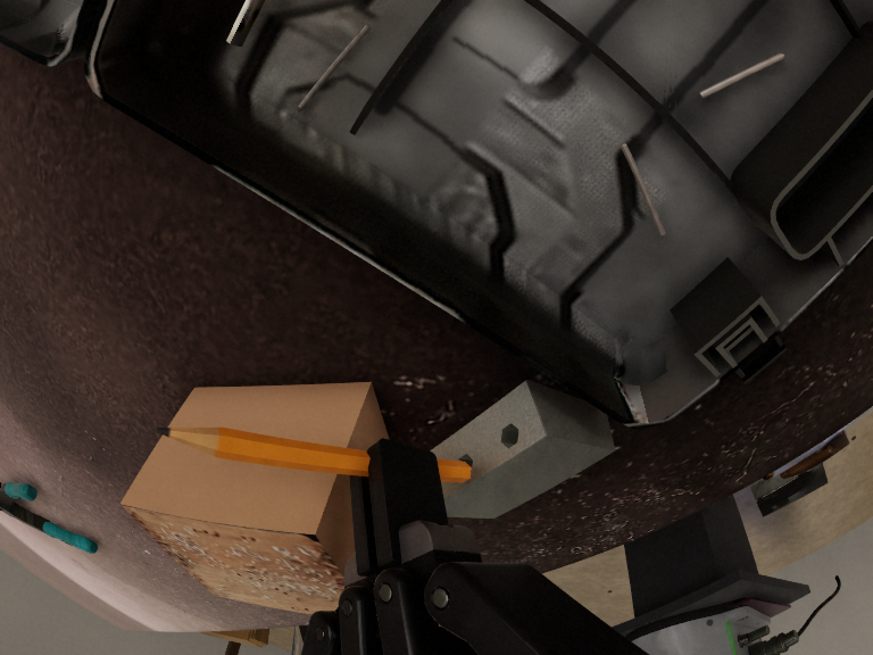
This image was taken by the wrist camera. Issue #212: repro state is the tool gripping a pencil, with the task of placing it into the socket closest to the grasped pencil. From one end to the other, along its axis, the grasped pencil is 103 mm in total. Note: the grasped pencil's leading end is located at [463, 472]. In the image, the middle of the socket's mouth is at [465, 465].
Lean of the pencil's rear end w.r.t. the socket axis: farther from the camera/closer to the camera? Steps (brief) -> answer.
If it were straight, the pencil would be seen about 47° from end-on
It's seen about 43° from end-on
Its rear end leans 47 - 43 = 4° closer to the camera, so its leading end points farther from the camera
Answer: Closer

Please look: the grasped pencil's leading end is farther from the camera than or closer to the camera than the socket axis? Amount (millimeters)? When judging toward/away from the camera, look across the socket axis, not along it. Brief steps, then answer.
Leading end at [463, 472], socket at [465, 465]
Gap along the axis ≈ 7.1 mm
Pushed straight in, it lands at [477, 473]
Its miss has a component of 14.0 px closer to the camera
Scale that way ≈ 1.86 px/mm
Offset = 14.0 / 1.86 = 7.5 mm
Answer: 7.5 mm closer

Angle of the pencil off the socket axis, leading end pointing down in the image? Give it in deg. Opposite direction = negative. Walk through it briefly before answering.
Leading end at [463, 472]
50 mm back along its center line: [344, 461]
If it were straight, that would be at [340, 451]
The difference has a component of 8.1 px down in the image
At about 3.4 px/mm, that's 8.1 / 3.4 = 2.4 mm
Its rear end leans asin(2.4 / 50) = 3° that way, so its leading end points up in the image
Answer: -3

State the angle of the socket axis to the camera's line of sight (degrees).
47

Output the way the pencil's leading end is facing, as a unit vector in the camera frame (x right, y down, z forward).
[0.73, 0.27, 0.63]

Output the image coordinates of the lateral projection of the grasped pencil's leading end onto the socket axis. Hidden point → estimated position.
[451, 463]

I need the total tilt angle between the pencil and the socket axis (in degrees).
5
